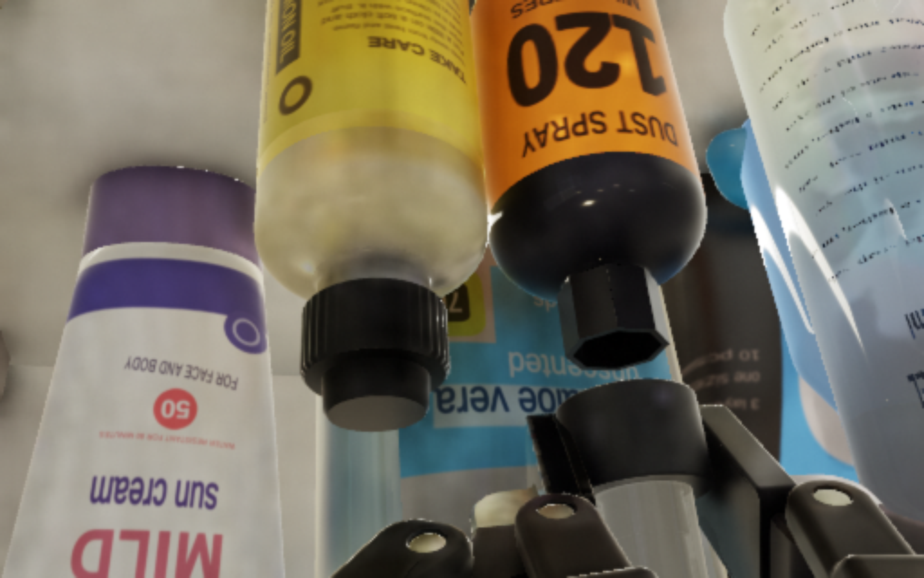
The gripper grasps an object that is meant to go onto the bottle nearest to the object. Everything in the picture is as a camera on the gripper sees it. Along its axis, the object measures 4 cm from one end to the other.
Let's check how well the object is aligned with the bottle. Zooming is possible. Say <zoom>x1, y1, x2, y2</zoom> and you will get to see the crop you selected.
<zoom>390, 160, 800, 570</zoom>
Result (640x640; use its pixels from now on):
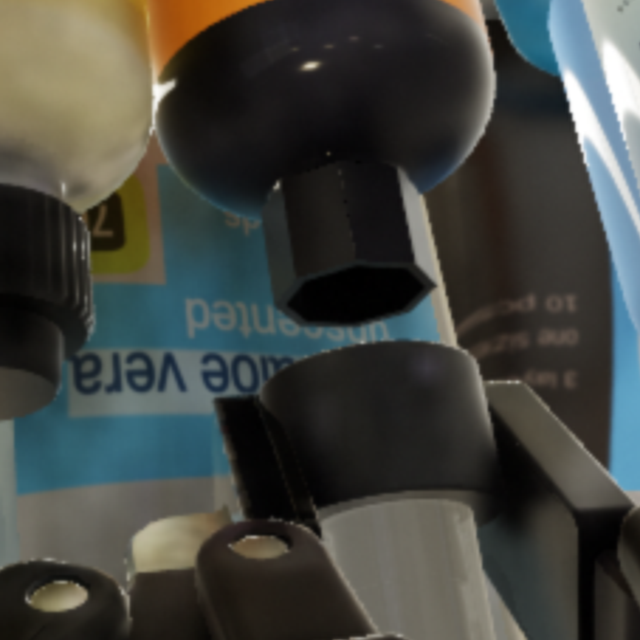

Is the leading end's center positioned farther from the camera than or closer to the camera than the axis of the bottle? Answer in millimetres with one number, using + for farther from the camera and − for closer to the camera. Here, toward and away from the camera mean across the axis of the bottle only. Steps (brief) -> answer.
Leading end at (366, 380), bottle at (355, 296)
Gap along the axis ≈ 14.2 mm
Pushed straight on, it lands at (347, 274)
Its miss has a component of 22.4 px closer to the camera
Scale that way ≈ 3.32 px/mm
Offset = 22.4 / 3.32 = 6.7 mm
Answer: -6.7

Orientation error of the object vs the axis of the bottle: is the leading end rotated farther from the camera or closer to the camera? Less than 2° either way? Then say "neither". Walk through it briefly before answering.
If it were straight, the object would be seen about 69° from end-on
It's seen about 70° from end-on
Its back end leans 70 - 69 = 1° farther from the camera, so its leading end points closer to the camera
Answer: neither

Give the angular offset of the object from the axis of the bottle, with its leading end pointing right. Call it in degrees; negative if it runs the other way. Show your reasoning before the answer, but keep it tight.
Leading end at (366, 380)
20 mm back along its center line: (396, 547)
If it were straight, that would be at (395, 547)
The difference has a component of 1.0 px right
At about 9.06 px/mm, that's 1.0 / 9.06 = 0.1 mm
Its back end leans asin(0.1 / 20) = 0° that way
Answer: 0
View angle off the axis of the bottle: 66°
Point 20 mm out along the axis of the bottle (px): (381, 445)
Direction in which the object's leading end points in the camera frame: [-0.08, -0.87, 0.49]
